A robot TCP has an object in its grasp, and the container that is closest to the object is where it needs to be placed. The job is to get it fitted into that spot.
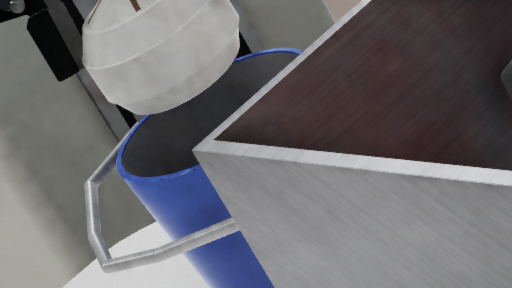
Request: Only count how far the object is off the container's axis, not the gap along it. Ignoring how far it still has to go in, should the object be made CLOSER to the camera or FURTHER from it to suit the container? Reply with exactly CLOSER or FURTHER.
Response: FURTHER
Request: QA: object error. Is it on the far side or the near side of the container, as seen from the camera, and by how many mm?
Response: Near side, 2 mm
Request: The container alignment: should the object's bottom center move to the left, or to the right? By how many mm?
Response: 2 mm right
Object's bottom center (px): [186, 77]
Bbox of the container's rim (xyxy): [121, 50, 307, 176]
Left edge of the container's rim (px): [121, 166]
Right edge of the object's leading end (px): [240, 42]
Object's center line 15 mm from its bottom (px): [159, 36]
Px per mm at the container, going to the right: 3.4
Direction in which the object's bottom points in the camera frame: [0.50, 0.77, 0.39]
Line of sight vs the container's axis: 69°
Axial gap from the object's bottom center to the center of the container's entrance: 14 mm
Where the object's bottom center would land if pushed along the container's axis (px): [209, 117]
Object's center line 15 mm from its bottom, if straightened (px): [160, 35]
